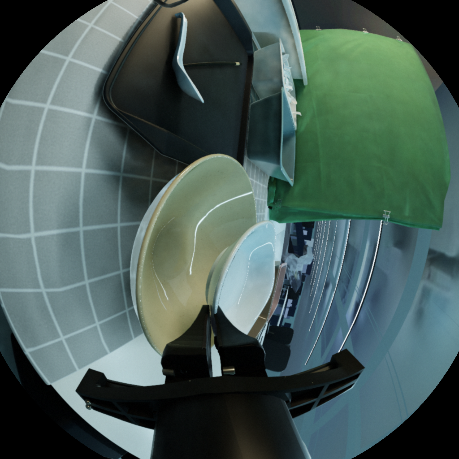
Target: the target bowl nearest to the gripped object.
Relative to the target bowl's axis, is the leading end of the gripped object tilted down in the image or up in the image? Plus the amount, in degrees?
Up, 2°

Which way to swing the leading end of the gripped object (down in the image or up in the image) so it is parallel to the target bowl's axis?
Down

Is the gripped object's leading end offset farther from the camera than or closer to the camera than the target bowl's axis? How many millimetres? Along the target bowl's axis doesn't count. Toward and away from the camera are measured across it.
Can't tell exactly from this view: somewhere between 2 mm closer and 9 mm farther. A closer look or another angle would help.

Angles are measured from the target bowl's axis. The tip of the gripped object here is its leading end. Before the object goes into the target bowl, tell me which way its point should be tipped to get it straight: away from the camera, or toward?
Toward

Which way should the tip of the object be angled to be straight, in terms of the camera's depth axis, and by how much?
Toward the camera, 7°

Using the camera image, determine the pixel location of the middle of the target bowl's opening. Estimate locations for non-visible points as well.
[224, 264]

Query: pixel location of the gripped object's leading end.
[227, 279]

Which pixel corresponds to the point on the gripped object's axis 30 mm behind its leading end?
[252, 287]

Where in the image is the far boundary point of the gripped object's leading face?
[241, 282]

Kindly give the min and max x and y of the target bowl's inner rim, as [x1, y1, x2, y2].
[143, 157, 256, 360]

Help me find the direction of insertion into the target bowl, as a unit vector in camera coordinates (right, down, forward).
[-0.90, -0.14, 0.41]

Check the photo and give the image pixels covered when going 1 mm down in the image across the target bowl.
0.9

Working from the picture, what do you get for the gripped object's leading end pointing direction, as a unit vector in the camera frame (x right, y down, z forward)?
[-0.84, -0.14, 0.52]

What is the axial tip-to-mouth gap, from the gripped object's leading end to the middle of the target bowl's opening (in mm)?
5 mm

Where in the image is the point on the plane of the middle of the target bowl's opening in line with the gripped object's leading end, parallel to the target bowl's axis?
[223, 278]
